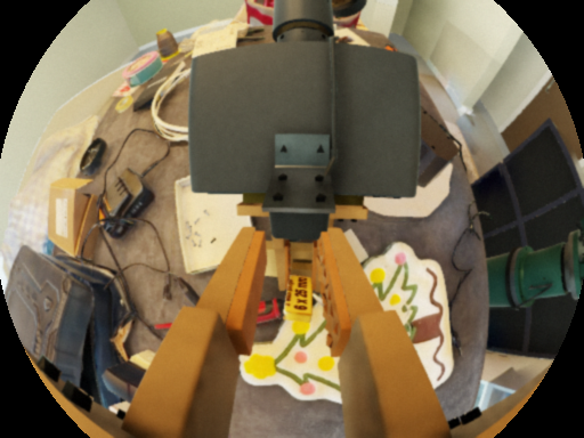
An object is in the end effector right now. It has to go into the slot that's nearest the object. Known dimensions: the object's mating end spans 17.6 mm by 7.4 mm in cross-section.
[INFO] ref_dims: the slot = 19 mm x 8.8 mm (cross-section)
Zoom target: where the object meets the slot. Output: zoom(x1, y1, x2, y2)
zoom(240, 220, 360, 340)
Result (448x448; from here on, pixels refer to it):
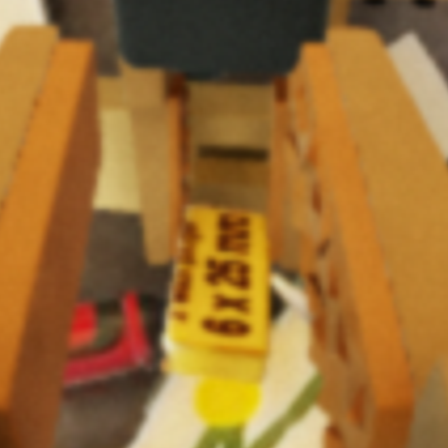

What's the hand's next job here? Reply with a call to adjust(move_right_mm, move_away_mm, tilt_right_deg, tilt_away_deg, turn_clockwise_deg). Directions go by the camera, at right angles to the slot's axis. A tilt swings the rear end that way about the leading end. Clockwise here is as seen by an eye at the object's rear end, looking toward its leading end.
adjust(2.0, -11.3, 1, -1, -5)

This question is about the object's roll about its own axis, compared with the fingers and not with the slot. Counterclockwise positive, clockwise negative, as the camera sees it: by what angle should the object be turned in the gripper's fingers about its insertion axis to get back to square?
7°

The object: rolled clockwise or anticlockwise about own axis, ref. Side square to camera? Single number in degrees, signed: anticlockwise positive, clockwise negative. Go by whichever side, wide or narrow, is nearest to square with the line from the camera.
-4

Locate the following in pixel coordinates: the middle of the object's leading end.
(226, 220)

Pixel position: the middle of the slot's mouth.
(240, 166)

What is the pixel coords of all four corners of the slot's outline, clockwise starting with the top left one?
(193, 143), (288, 148), (285, 187), (192, 182)

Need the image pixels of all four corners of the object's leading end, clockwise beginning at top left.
(186, 199), (271, 212), (265, 240), (182, 228)

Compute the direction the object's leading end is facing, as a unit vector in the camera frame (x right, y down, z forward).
[0.09, -0.29, 0.95]

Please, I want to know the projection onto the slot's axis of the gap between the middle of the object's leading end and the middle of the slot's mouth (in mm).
3

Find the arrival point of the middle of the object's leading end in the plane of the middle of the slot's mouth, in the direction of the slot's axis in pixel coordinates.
(227, 212)

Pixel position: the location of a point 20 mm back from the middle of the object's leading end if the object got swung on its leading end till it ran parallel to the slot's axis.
(222, 279)

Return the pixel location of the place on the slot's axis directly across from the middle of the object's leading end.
(239, 173)

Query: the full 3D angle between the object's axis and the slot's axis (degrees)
2
